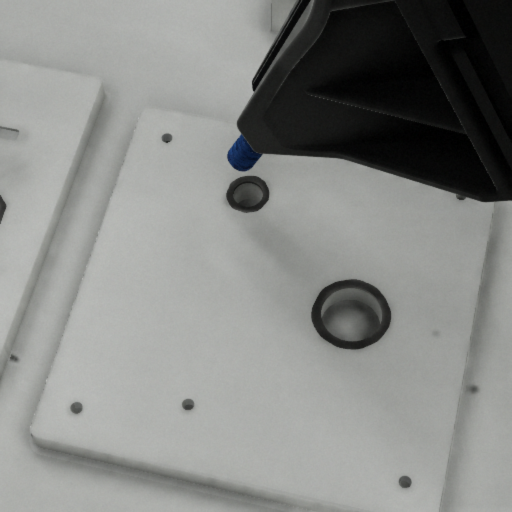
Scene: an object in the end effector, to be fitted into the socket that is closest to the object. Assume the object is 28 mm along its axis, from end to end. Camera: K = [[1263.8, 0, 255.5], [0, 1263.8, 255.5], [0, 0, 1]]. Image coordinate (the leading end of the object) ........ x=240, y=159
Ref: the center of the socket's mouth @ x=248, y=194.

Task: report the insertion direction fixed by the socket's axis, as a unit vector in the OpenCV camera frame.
[0.02, 0.48, 0.87]
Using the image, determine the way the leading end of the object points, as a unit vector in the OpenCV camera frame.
[-0.35, 0.40, 0.85]
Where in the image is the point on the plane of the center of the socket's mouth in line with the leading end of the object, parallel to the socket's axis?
x=242, y=193
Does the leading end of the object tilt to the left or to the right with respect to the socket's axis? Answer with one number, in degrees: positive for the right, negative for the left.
-21.3
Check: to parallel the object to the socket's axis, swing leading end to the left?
no
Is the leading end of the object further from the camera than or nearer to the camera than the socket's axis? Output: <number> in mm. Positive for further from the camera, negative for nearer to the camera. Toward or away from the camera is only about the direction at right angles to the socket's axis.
+0.3
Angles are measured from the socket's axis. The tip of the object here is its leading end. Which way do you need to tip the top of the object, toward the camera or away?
away
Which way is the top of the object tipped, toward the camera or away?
toward
